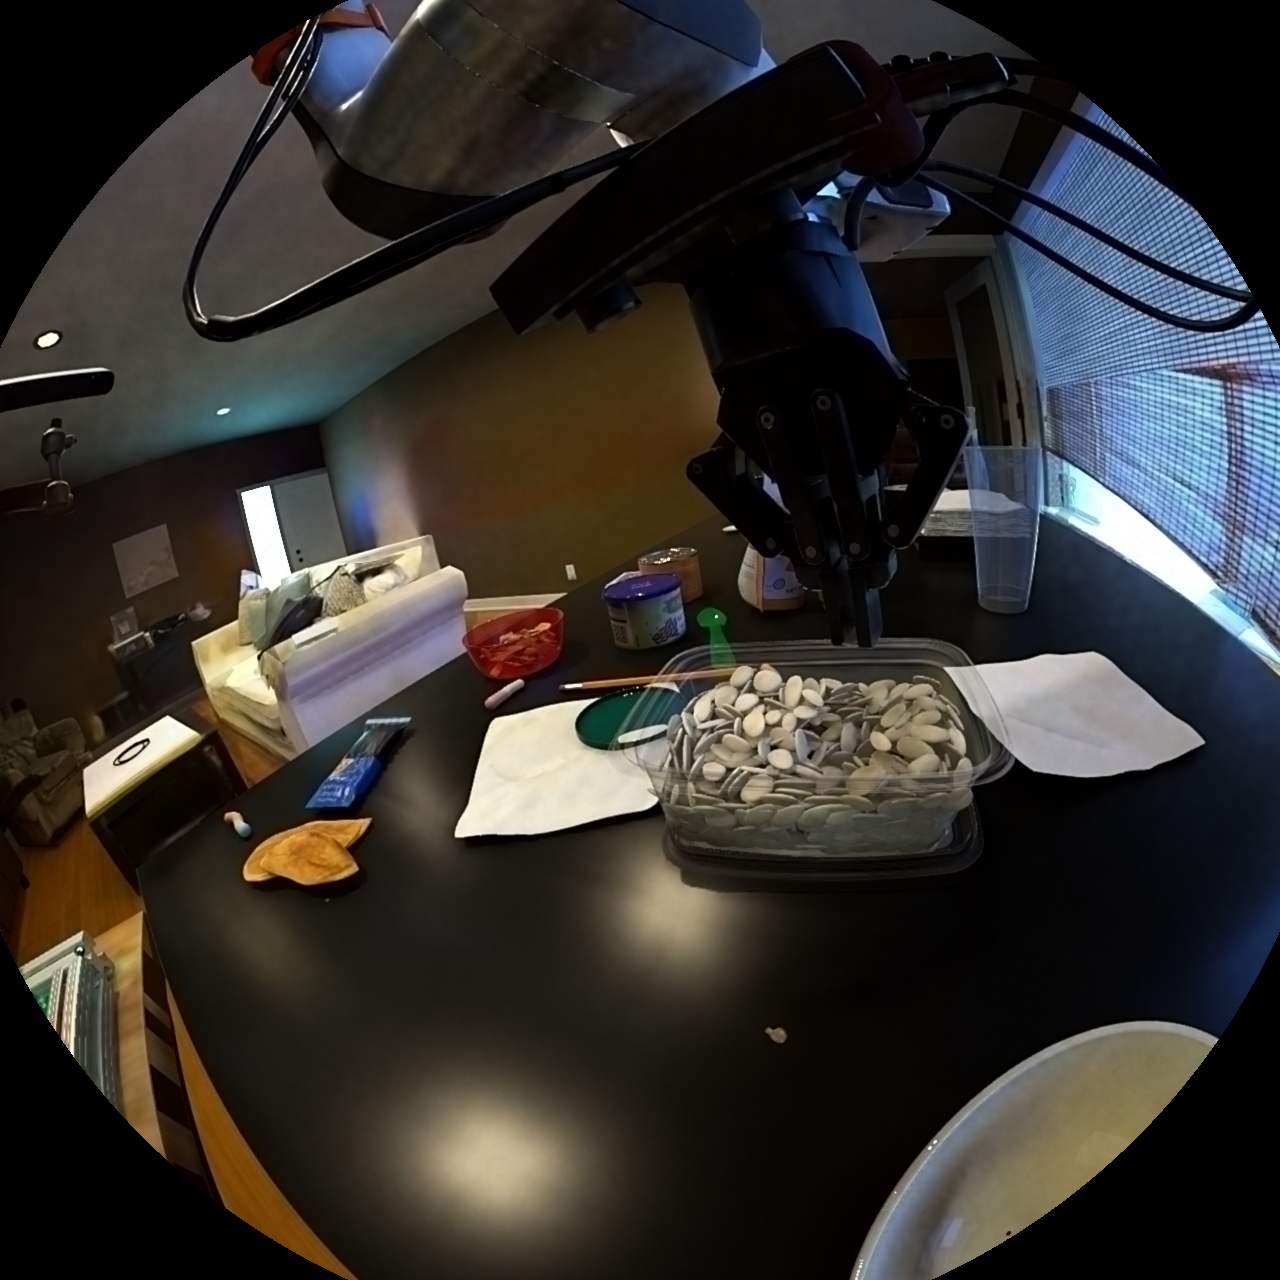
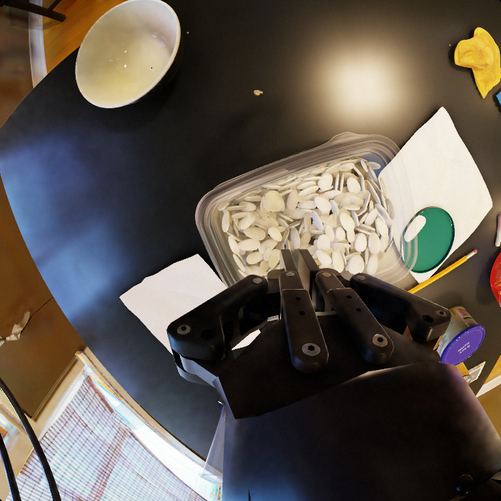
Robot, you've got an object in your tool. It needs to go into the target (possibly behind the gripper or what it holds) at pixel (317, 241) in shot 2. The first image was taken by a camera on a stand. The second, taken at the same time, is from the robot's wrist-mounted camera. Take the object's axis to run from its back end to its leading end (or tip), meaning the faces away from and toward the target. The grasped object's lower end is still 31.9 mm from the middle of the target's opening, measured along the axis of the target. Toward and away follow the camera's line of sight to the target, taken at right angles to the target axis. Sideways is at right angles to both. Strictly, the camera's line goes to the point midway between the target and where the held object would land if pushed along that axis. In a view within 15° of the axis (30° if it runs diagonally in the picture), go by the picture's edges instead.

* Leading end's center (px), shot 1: (854, 637)
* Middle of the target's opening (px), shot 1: (814, 693)
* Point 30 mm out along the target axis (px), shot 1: (812, 638)
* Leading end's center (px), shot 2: (295, 261)
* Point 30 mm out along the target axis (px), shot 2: (323, 257)
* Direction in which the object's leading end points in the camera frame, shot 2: [-0.09, -0.35, 0.93]
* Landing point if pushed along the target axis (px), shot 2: (292, 243)
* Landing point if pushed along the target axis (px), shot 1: (854, 697)
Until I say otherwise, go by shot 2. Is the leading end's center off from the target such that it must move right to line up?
Yes
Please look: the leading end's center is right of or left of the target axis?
Left
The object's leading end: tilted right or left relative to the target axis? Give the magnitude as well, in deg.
Left, 11 degrees
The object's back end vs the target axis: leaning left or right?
Right
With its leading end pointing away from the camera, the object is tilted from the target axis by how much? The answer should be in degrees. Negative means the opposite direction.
1
